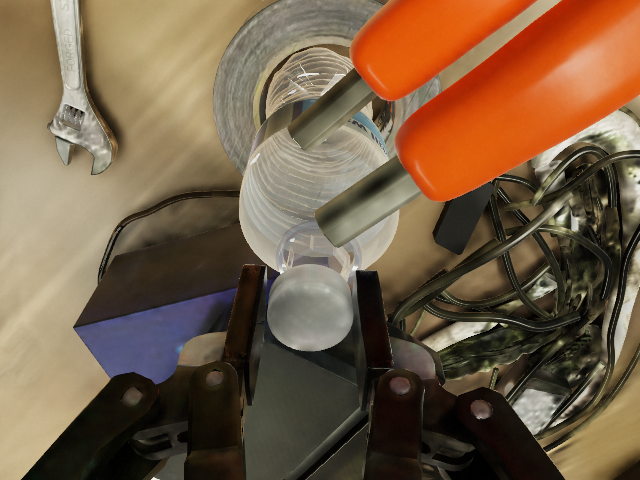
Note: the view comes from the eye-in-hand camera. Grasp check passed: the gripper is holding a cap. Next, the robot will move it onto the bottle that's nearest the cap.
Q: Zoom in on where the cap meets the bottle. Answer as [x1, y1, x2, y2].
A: [250, 220, 390, 360]
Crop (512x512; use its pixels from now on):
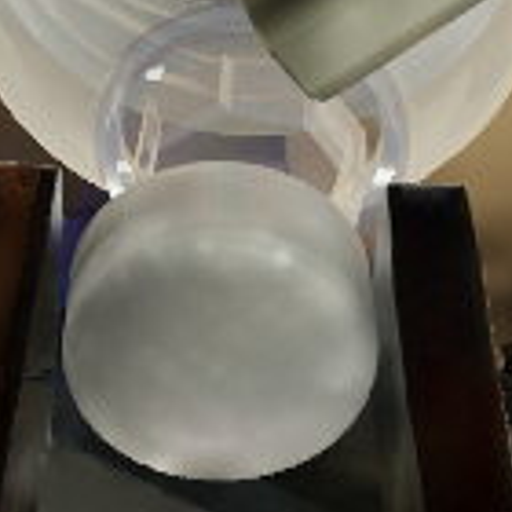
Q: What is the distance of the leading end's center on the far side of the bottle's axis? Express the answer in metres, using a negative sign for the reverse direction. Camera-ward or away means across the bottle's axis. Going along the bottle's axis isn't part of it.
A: 0.0036
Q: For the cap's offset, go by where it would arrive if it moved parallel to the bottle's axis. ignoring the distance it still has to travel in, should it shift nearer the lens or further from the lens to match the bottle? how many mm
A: nearer the lens, 3.6 mm
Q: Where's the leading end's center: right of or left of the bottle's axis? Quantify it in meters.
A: Left, 0.0019 m
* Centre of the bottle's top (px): (245,200)
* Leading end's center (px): (220,288)
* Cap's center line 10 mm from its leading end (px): (218,364)
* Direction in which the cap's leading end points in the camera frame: [0.00, -0.53, 0.85]
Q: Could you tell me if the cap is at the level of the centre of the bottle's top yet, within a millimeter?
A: No
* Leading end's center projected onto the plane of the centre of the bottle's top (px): (223,231)
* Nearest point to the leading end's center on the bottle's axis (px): (243,256)
